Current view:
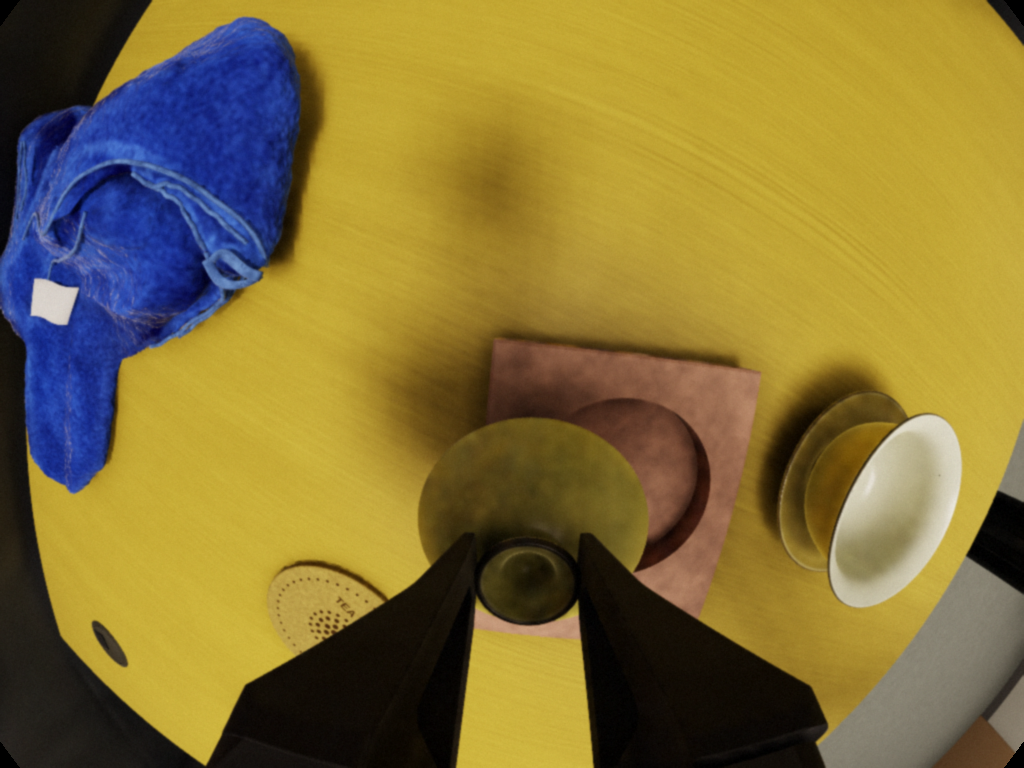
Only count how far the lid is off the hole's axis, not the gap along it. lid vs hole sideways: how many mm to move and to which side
33.5 mm, right
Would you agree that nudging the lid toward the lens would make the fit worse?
Yes
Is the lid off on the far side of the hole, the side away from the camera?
No
